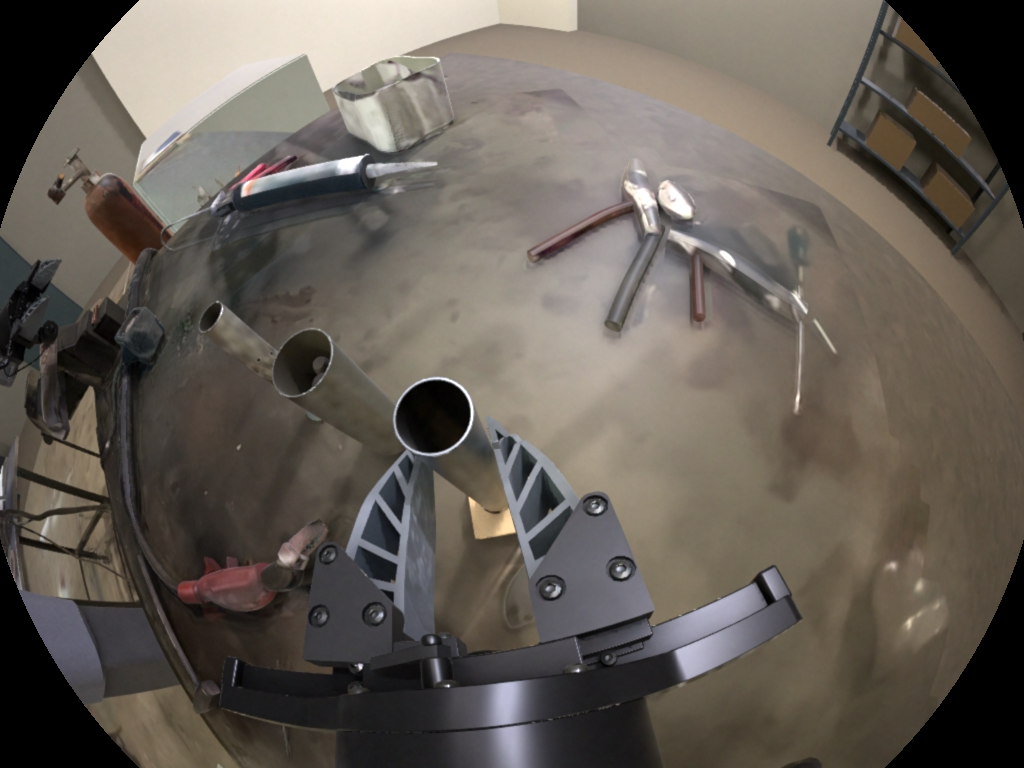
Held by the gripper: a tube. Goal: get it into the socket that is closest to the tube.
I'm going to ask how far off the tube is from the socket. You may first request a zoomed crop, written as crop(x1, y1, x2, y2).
crop(440, 450, 540, 550)
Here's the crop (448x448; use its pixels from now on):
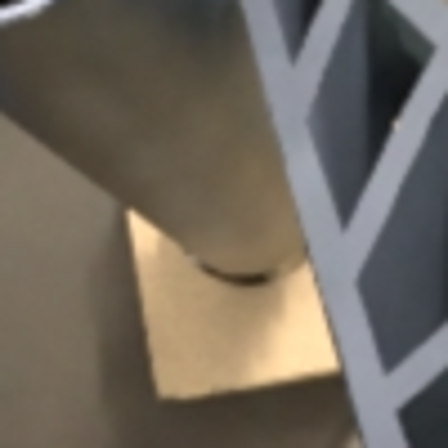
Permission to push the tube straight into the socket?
Yes. It's lined up and straight, so guide it straight in.
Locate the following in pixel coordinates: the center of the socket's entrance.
(249, 205)
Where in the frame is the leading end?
(243, 201)
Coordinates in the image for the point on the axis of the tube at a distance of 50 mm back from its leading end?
(200, 147)
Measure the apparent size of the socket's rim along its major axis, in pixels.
164 px
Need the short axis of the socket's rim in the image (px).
160 px
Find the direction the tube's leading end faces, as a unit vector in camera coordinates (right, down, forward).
[0.06, 0.42, 0.91]
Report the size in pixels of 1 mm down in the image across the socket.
6.5
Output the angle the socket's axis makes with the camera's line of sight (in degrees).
9.1°
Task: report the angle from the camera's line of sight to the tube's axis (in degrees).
9.4°
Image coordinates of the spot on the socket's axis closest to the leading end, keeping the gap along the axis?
(245, 202)
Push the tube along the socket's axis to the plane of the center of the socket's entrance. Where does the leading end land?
(247, 204)
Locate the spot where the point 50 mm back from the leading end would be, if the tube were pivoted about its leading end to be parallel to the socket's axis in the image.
(190, 158)
